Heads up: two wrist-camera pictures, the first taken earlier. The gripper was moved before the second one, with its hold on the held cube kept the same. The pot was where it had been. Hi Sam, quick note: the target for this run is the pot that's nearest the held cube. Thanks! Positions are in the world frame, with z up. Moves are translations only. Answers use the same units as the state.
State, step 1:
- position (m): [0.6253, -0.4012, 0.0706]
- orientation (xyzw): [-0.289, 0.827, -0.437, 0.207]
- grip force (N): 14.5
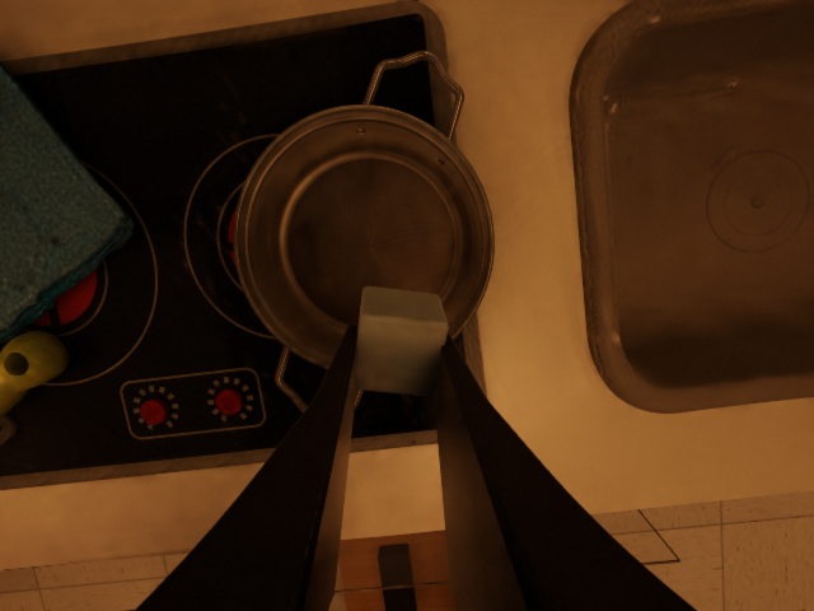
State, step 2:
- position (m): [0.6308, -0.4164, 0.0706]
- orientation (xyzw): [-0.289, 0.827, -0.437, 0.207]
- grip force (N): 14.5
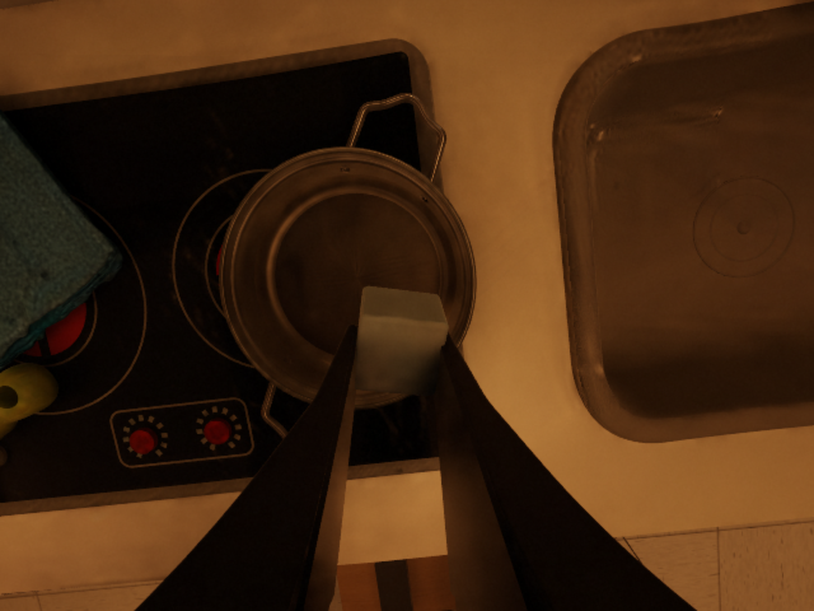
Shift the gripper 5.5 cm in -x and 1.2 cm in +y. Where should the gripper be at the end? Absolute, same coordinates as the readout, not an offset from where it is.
[0.5758, -0.4044, 0.0706]
